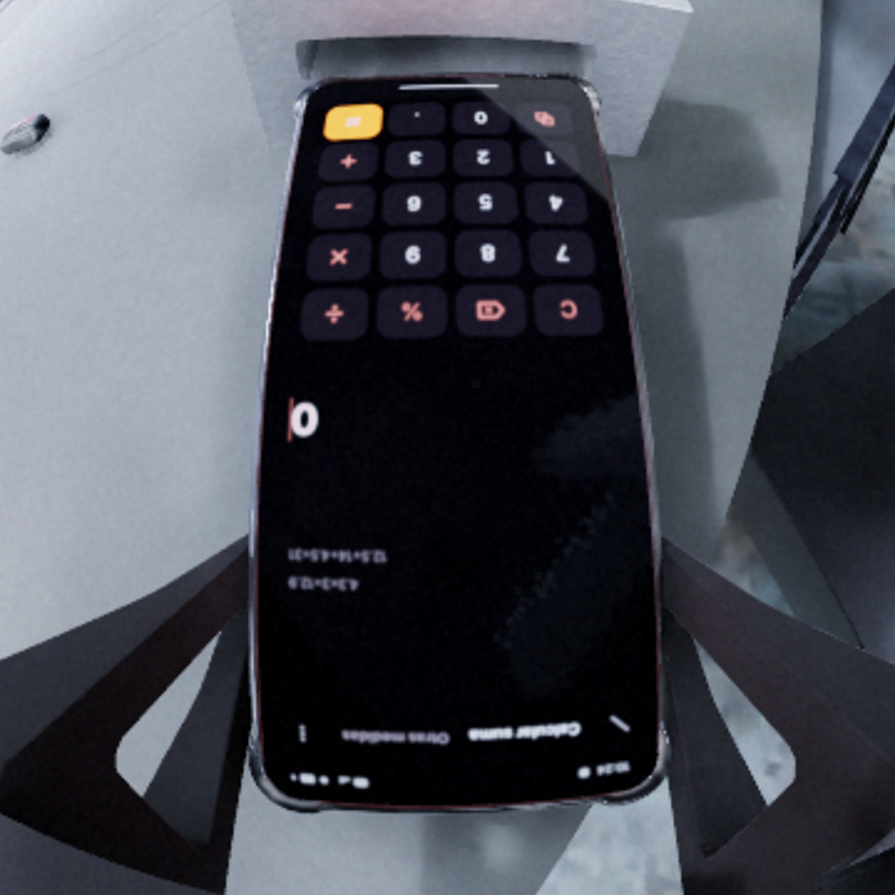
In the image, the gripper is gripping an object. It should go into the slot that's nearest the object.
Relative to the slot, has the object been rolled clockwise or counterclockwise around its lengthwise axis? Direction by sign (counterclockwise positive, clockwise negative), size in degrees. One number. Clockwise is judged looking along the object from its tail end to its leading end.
+2.6
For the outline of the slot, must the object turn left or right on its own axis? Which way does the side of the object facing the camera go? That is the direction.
Right
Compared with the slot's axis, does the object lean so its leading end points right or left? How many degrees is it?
Right, 0.6°
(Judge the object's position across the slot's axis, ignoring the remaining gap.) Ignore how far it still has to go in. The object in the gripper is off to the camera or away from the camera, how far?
Away from the camera, 1.7 mm.
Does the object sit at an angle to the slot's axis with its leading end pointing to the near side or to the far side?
Near side
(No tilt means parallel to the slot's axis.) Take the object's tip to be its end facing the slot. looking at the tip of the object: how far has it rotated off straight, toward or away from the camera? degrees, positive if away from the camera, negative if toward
-4.0°
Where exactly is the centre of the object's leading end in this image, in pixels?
[447, 80]
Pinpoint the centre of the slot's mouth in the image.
[446, 56]
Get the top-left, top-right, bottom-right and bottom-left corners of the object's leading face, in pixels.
[317, 73], [577, 69], [571, 95], [324, 99]
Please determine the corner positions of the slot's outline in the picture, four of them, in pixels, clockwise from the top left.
[293, 41], [599, 45], [588, 84], [300, 81]
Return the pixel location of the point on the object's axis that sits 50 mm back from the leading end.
[448, 236]
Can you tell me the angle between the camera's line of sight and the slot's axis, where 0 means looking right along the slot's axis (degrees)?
35.2°
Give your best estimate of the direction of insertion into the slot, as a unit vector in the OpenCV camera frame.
[-0.04, -0.92, 0.39]
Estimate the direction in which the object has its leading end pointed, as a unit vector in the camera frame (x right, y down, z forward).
[-0.03, -0.95, 0.32]
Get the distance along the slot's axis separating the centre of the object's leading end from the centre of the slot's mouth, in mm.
8.5 mm
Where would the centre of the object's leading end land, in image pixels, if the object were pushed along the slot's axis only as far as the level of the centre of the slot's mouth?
[446, 61]
